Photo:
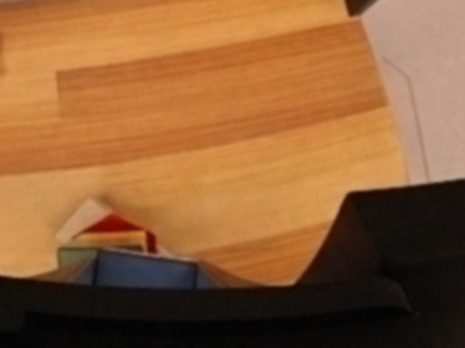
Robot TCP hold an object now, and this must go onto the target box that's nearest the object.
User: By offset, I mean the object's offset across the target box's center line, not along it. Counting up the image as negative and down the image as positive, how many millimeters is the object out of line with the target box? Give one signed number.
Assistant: +2.0 mm

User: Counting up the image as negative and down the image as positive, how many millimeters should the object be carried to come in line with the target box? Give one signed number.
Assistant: -2.0 mm

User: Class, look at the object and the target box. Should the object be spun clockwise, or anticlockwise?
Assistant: anticlockwise

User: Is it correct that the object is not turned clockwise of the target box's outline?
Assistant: No

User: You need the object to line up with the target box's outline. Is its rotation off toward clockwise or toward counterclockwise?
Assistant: It's off toward clockwise.

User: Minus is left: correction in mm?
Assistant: -13.0 mm

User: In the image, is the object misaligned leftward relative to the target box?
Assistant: No

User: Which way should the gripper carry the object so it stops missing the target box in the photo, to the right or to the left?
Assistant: It should carry it to the left.
